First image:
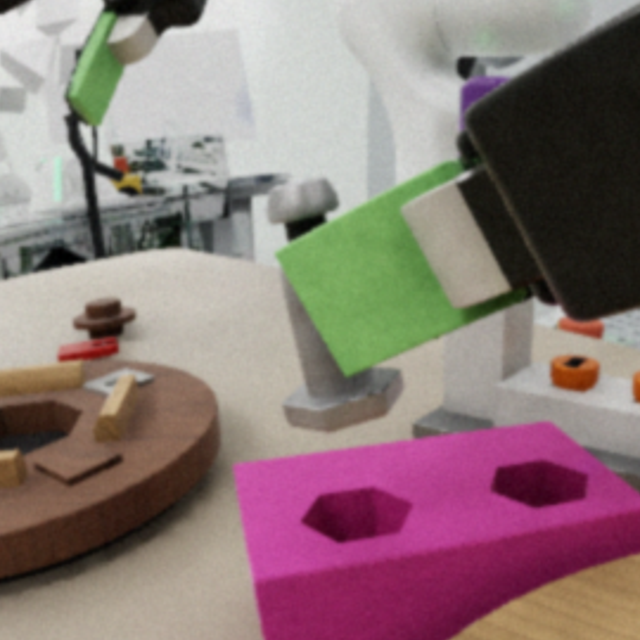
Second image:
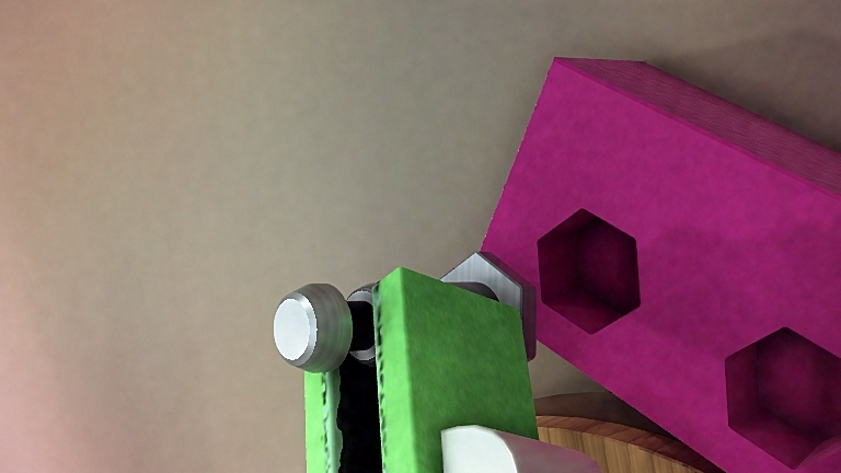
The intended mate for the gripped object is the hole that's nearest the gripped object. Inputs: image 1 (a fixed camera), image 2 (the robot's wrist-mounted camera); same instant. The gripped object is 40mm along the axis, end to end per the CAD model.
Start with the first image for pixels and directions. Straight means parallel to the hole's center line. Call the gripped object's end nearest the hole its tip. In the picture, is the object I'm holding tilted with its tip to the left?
No
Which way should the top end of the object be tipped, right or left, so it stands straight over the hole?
It should be tipped right.
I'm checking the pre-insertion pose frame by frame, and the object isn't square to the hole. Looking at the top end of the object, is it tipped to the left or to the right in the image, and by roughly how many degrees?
To the left, about 10.5°
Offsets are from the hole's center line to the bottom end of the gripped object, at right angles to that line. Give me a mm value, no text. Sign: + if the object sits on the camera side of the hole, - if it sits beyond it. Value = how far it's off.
6
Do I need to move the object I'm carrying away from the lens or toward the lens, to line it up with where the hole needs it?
I need to move it away from the lens.
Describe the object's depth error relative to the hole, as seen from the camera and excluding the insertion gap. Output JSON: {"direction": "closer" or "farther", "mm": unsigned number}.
{"direction": "closer", "mm": 6}
